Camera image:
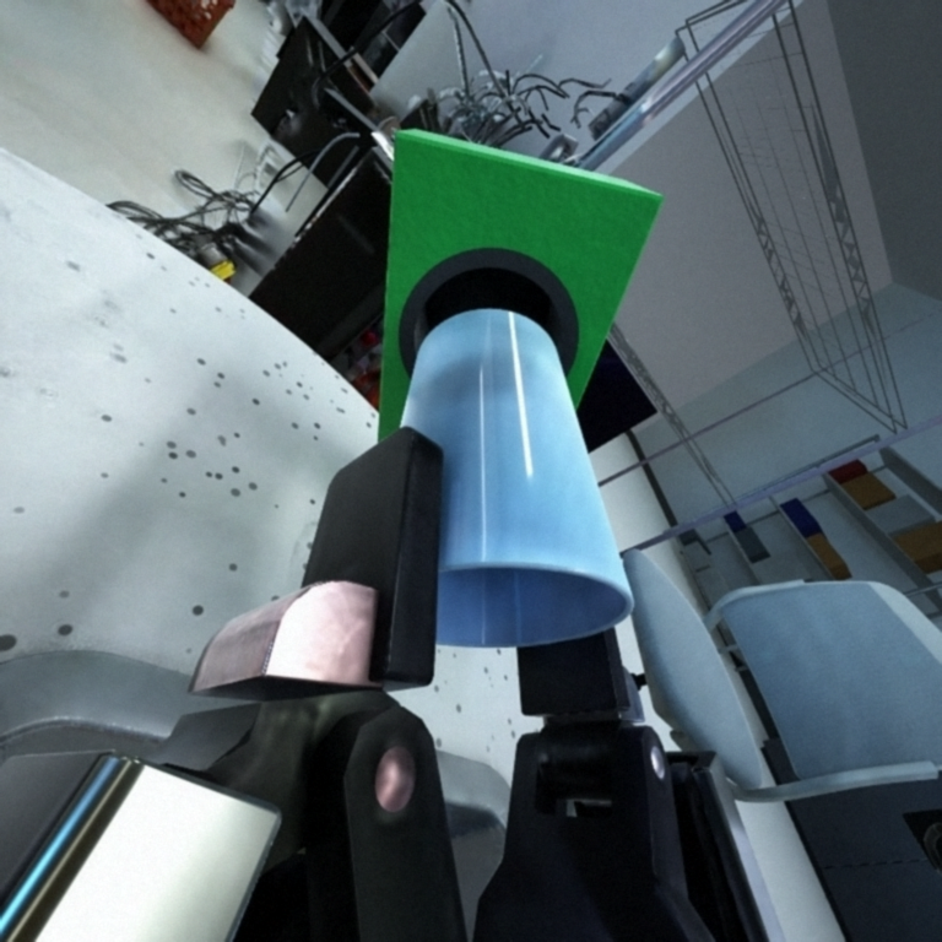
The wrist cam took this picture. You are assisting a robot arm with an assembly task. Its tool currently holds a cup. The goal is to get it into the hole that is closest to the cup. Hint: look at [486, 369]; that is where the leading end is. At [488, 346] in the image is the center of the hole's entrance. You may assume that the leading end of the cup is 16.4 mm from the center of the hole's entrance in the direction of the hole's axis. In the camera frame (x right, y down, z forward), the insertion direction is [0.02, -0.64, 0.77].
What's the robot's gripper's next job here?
Swing the cup's rear end 15 degrees nearer to the camera, pivoting on its leading end. Shift the cup 0.7 mm further from the camera. Then push it straight in.
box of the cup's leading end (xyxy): [416, 306, 558, 417]
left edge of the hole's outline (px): [415, 349]
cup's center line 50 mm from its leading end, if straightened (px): [489, 496]
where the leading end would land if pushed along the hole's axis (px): [486, 344]
